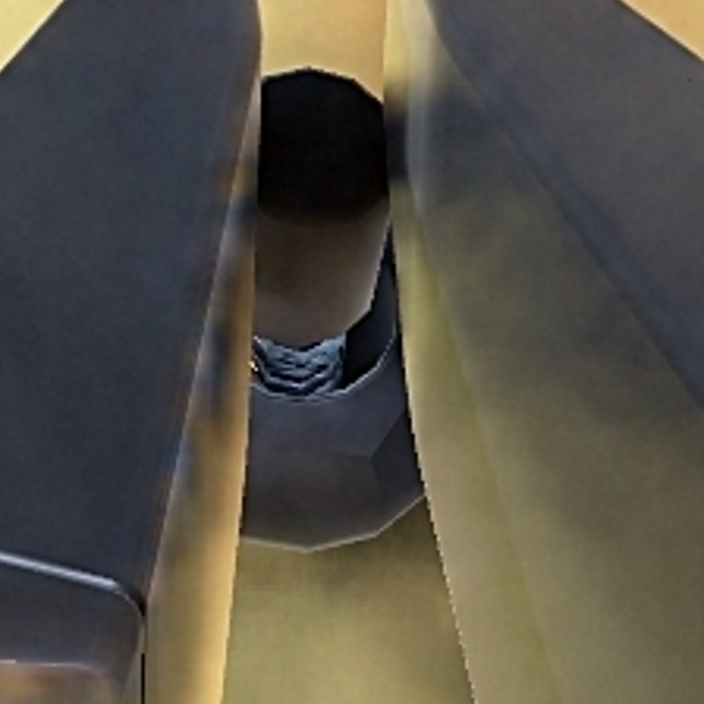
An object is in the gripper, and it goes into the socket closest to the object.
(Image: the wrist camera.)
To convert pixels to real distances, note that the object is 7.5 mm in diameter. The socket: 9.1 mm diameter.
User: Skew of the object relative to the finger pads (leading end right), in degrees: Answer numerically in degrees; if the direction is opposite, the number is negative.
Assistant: 0

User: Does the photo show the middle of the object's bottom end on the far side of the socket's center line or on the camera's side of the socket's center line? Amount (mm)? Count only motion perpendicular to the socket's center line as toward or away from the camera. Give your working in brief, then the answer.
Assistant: Leading end at [293, 272], socket at [300, 302]
Gap along the axis ≈ 4.2 mm
Pushed straight in, it lands at [290, 308]
Its miss has a component of 7.4 px towards the camera
Scale that way ≈ 19.96 px/mm
Offset = 7.4 / 19.96 = 0.4 mm
Answer: Camera's side, 0.4 mm

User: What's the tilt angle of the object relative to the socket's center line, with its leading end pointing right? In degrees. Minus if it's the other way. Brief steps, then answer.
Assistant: Leading end at [293, 272]
10 mm back along its center line: [307, 171]
If it were straight, that would be at [299, 179]
The difference has a component of 8.2 px right
At about 23.42 px/mm, that's 8.2 / 23.42 = 0.4 mm
Its back end leans asin(0.4 / 10) = 2° that way, so its leading end points left
Answer: -2

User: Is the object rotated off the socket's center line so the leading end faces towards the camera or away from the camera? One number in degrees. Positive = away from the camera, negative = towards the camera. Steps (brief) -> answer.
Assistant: If it were straight, the object would be seen about 23° from end-on
It's seen about 26° from end-on
Its back end leans 26 - 23 = 3° away from the camera, so its leading end points towards the camera
Answer: -3
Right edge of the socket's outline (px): [398, 311]
